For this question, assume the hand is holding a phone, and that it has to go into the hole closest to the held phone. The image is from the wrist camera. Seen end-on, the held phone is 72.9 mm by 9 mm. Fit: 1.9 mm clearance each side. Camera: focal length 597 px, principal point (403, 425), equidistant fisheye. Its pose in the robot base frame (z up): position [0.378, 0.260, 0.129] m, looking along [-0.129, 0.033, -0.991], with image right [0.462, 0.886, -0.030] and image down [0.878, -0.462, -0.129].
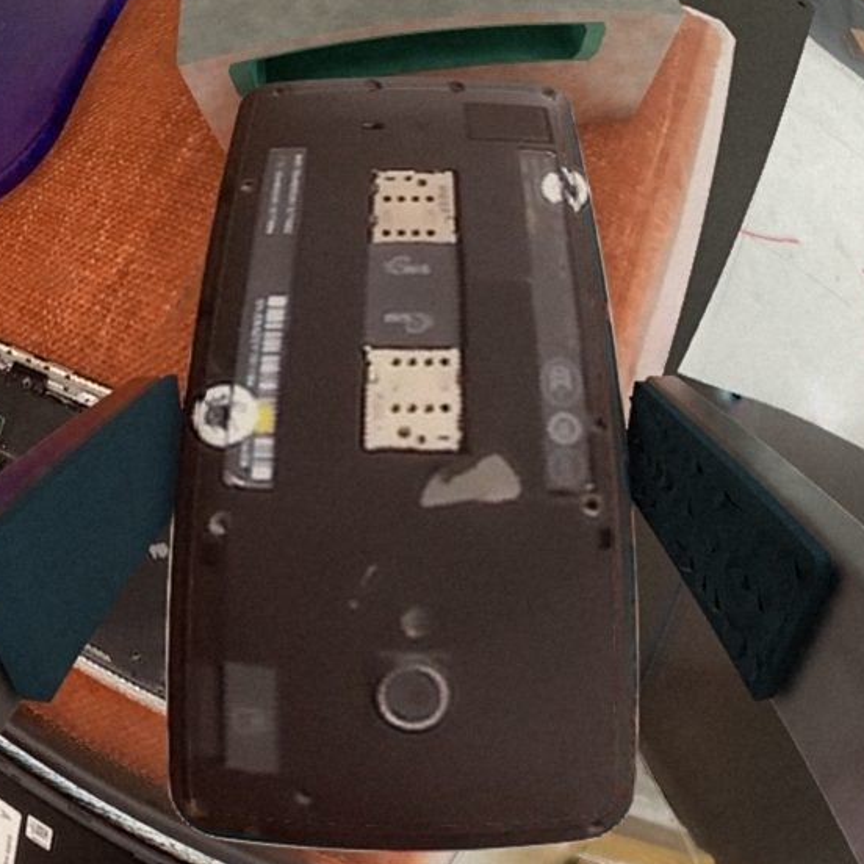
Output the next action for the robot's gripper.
Swing the phone's rear end 7° right and 10° to the far side, pivoting on its leading end. Shift the phone 5.8 mm right and 3.2 mm to the near side. Then guide it straight in.

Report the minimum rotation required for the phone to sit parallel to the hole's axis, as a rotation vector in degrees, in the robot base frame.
[3, 9, 9]

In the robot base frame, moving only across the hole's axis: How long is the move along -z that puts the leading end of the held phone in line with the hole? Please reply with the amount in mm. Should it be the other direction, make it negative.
-3.9

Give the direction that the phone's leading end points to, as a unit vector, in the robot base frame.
[-0.88, 0.45, -0.16]

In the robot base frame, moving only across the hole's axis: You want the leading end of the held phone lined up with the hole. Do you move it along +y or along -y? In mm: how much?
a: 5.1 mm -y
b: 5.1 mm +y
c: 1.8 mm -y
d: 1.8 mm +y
b
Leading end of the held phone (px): (404, 88)
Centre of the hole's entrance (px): (422, 51)
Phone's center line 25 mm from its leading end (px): (403, 169)
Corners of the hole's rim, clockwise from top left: (247, 62), (589, 24), (577, 59), (260, 96)
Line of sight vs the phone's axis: 41°
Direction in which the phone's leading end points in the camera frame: [0.00, -0.96, 0.29]
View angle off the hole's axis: 47°
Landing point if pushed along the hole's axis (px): (399, 65)
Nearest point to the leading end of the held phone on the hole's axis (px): (428, 75)
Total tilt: 13°
